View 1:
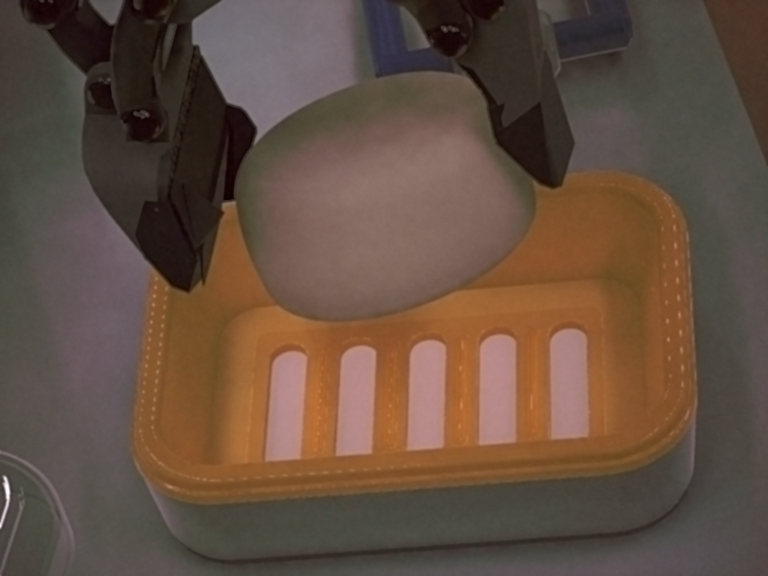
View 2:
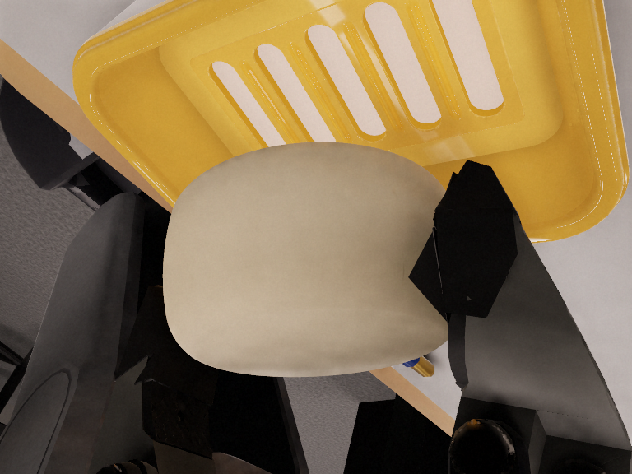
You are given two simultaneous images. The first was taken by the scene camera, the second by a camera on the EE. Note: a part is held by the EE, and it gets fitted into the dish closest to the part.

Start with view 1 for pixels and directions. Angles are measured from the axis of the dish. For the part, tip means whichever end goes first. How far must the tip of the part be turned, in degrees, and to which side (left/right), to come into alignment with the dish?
8 degrees, left

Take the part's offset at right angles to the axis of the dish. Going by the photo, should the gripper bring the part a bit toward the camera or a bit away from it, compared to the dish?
A bit toward the camera, 4 mm.

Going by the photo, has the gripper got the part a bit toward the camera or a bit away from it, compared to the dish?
A bit away from the camera, 4 mm.

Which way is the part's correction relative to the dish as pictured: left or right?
Left

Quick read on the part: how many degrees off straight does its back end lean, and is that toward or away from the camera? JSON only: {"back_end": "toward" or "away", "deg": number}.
{"back_end": "away", "deg": 19}
